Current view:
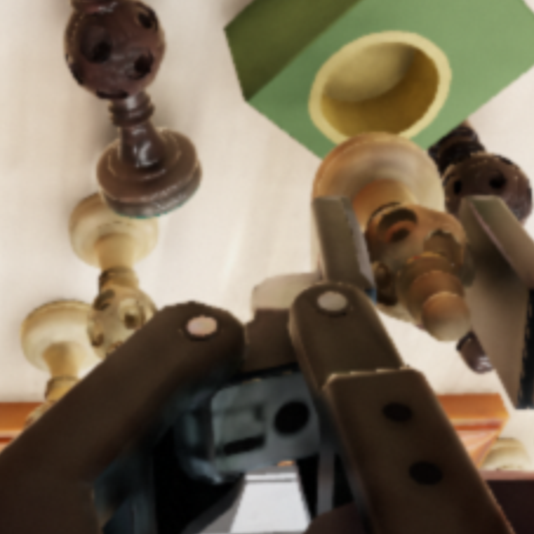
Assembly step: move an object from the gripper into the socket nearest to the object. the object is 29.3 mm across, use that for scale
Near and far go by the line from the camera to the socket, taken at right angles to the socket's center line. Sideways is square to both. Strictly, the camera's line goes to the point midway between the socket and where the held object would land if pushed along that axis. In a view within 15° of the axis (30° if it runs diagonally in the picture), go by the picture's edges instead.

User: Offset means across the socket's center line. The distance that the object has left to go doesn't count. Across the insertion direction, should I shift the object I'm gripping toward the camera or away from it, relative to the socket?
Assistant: I should shift it toward the camera.

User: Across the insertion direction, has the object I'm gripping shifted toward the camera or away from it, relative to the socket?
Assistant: It has shifted away from the camera.

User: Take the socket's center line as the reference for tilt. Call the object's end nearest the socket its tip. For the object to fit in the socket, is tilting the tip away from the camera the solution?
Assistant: No

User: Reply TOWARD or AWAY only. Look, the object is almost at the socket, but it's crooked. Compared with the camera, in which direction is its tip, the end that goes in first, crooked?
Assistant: AWAY
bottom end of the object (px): x=374, y=192
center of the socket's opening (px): x=380, y=93
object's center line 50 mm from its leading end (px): x=425, y=285
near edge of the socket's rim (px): x=360, y=48
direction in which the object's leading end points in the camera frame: [0.01, -0.25, 0.97]
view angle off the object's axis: 21°
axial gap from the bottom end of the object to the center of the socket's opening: 0.0286 m
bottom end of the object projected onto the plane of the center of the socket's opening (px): x=342, y=118
